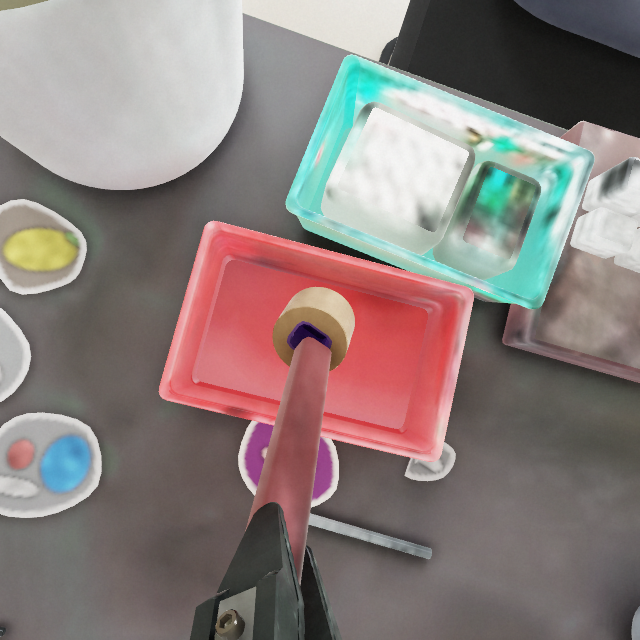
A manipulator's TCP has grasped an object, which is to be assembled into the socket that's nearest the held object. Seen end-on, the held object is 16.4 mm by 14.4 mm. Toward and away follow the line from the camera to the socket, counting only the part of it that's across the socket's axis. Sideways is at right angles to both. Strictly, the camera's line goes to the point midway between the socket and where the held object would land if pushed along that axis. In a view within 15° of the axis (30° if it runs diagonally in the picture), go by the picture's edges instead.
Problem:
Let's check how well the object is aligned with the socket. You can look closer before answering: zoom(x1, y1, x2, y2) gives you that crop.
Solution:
zoom(270, 300, 400, 430)
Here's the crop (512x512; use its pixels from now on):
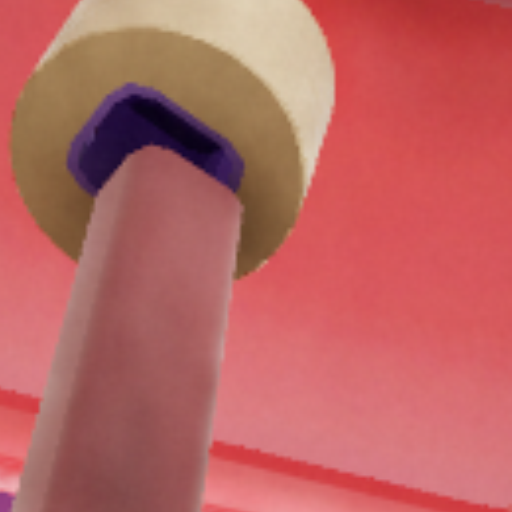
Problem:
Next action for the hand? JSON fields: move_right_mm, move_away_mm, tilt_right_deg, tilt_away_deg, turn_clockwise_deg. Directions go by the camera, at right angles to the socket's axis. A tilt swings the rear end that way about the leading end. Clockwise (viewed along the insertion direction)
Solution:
{"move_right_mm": -3.8, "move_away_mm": -3.3, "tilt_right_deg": -7, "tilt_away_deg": 1, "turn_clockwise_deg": -2}
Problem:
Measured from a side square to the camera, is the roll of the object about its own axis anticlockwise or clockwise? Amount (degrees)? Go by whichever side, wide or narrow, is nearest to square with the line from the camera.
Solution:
clockwise, 25°
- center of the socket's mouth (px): [154, 165]
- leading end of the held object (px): [167, 209]
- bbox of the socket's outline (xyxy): [77, 95, 232, 232]
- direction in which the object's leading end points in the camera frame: [0.09, -0.45, 0.89]
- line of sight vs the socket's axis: 31°
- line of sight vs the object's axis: 32°
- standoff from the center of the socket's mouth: 2.8 mm
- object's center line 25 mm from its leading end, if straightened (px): [119, 316]
